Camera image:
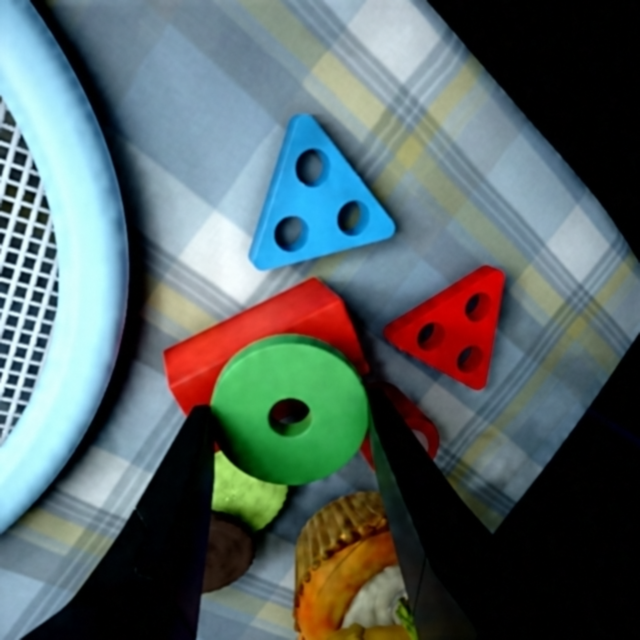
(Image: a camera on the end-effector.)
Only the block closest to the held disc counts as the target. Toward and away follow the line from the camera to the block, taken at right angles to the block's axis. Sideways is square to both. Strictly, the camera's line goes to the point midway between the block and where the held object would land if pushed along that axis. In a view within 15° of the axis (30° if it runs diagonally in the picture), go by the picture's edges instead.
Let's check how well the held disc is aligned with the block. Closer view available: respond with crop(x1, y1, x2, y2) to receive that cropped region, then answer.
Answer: crop(140, 210, 470, 540)
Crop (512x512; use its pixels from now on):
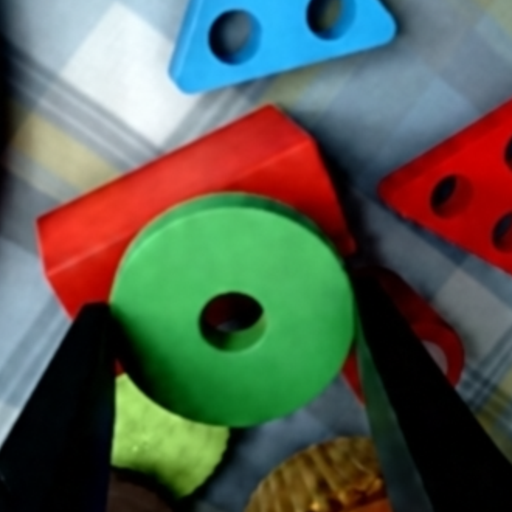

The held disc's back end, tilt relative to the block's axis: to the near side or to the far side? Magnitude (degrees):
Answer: Near side, 7.9°

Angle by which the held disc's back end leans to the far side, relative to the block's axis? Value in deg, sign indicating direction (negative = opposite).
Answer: -7.9

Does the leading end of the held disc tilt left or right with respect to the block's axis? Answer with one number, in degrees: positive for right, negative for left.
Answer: +13.1

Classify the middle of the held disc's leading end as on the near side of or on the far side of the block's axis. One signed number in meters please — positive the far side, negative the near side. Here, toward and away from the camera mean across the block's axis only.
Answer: +0.0004

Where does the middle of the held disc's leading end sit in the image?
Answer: (232, 302)

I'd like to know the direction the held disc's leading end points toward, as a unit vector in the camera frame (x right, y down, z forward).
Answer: [-0.05, -0.32, 0.95]

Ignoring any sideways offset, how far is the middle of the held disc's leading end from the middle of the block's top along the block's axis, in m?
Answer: 0.0167 m

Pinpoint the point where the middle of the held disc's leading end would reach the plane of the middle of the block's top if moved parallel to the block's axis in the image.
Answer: (211, 264)

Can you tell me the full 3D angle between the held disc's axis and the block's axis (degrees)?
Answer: 15.2°
